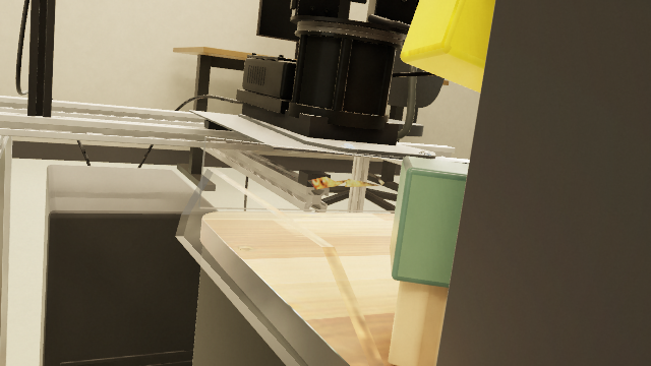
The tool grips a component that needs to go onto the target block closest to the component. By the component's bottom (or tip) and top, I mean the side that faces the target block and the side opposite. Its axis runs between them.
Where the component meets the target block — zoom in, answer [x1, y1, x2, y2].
[291, 0, 651, 360]
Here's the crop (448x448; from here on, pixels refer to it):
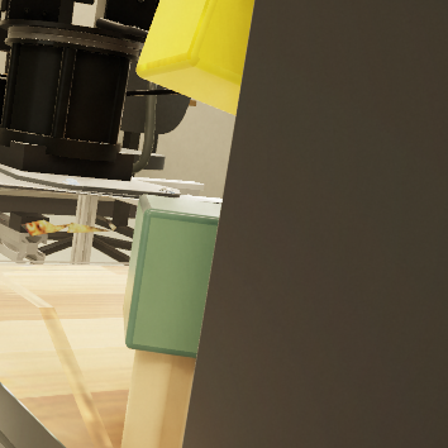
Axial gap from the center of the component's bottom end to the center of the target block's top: 20.2 mm
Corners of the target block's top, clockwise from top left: (139, 192), (265, 208), (295, 227), (142, 207)
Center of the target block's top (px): (209, 208)

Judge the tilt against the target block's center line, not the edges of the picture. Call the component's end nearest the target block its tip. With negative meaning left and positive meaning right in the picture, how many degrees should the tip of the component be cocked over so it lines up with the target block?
10°

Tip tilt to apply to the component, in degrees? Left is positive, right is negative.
-10°

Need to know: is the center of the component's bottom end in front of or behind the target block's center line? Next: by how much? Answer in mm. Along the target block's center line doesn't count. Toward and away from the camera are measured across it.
Can't tell exactly from this view: probably between 7.0 mm in front and 3.0 mm behind. I'd look again from closer, or from another side.

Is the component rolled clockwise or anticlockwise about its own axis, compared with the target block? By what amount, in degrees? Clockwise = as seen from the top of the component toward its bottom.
Anticlockwise, 19°

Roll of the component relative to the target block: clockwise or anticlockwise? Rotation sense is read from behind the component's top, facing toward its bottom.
Anticlockwise
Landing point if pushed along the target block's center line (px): (267, 217)
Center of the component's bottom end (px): (284, 121)

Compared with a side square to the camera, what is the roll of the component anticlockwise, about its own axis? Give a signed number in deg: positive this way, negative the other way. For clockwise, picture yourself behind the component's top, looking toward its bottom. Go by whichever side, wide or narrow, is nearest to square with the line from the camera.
31
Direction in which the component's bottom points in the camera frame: [-0.32, 0.95, 0.04]

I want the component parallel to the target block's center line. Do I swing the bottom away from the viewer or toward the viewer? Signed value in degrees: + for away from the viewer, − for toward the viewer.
10
